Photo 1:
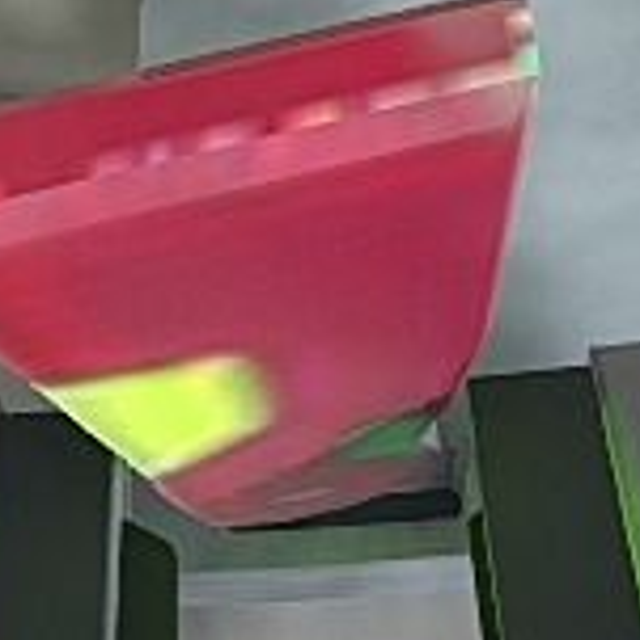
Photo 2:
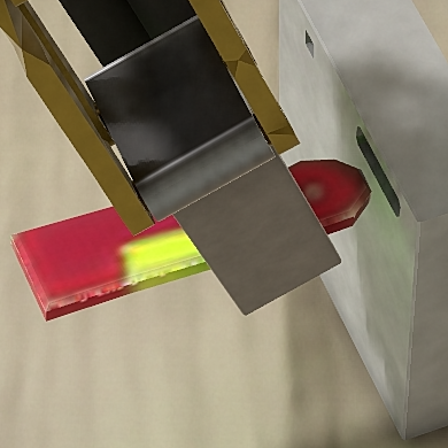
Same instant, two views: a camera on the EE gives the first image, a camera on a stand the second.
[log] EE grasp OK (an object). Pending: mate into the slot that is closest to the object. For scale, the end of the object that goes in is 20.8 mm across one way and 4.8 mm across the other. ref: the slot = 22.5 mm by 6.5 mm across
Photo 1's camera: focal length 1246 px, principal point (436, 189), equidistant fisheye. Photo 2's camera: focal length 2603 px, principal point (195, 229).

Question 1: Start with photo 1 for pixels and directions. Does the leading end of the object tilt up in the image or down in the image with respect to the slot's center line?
Up
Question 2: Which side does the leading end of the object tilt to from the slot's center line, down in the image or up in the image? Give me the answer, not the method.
Up
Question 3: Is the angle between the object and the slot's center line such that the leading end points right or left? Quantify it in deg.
0°
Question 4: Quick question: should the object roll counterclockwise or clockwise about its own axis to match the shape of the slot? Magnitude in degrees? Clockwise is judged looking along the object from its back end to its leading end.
Clockwise, 11°
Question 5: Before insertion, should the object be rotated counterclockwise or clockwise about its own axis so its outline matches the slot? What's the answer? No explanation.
Clockwise
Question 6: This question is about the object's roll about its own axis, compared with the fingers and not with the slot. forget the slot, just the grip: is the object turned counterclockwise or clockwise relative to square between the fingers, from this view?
counterclockwise
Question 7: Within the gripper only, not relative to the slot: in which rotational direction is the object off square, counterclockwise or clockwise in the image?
Counterclockwise
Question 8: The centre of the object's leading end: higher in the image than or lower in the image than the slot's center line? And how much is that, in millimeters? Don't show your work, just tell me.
Lower, 0.5 mm
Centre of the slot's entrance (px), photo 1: (345, 490)
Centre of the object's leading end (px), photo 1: (319, 487)
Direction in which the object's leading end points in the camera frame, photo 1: [-0.02, 0.39, 0.92]
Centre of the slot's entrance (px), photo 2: (377, 171)
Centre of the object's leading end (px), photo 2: (366, 183)
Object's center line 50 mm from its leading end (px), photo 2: (131, 249)
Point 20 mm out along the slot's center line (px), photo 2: (285, 200)
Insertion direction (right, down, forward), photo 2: [0.94, -0.30, 0.19]
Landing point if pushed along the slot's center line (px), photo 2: (382, 178)
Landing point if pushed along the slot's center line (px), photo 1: (322, 496)
